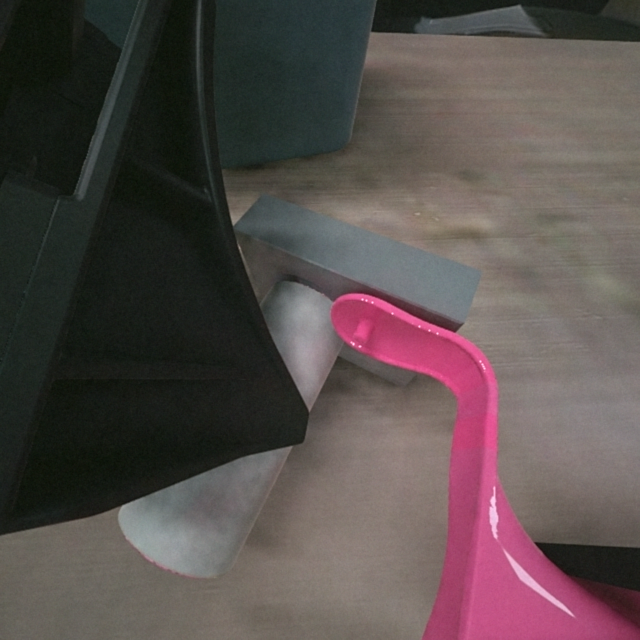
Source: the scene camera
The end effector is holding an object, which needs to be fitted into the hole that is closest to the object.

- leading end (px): (311, 309)
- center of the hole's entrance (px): (309, 306)
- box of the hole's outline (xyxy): [270, 273, 350, 333]
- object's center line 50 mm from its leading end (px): (255, 403)
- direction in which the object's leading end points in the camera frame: [0.45, -0.81, 0.39]
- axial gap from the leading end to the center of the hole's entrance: 1 mm
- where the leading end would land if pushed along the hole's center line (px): (312, 306)
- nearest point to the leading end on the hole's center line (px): (308, 308)

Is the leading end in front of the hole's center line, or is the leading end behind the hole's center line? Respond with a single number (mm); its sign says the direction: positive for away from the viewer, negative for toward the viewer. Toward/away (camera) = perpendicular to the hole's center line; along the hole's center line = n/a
-2

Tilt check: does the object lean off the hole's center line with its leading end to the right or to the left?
left

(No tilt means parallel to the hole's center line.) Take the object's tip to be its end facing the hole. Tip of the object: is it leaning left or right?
Left.
